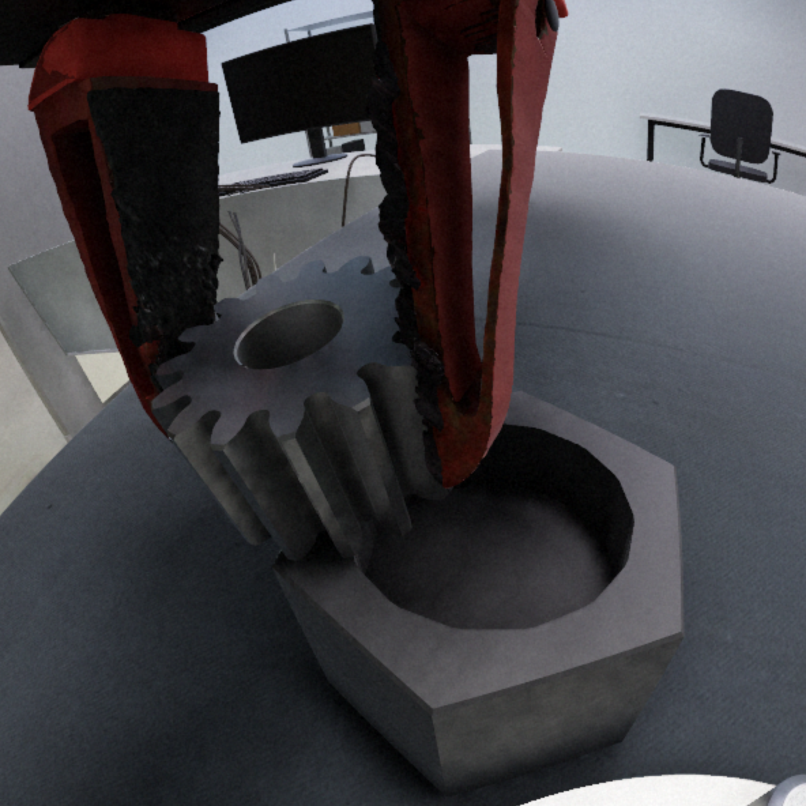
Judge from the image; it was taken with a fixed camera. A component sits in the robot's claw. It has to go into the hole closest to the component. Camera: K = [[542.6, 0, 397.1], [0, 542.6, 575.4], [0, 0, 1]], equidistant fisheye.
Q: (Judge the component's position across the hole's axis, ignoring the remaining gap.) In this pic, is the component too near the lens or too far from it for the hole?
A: Too far
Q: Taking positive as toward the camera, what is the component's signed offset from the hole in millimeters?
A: -14 mm
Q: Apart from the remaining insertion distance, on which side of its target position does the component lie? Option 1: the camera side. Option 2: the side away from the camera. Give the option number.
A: 2
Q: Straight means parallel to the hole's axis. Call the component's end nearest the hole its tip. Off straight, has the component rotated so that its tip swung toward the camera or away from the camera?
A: Away from the camera
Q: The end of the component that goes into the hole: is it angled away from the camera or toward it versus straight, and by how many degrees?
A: Away from the camera, 8°
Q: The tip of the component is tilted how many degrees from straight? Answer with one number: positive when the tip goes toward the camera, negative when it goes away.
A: -8°
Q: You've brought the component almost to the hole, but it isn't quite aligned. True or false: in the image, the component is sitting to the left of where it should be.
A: True
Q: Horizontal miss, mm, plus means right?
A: -22 mm
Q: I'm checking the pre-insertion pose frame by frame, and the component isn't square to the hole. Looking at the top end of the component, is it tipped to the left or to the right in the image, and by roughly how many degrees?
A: To the left, about 5°
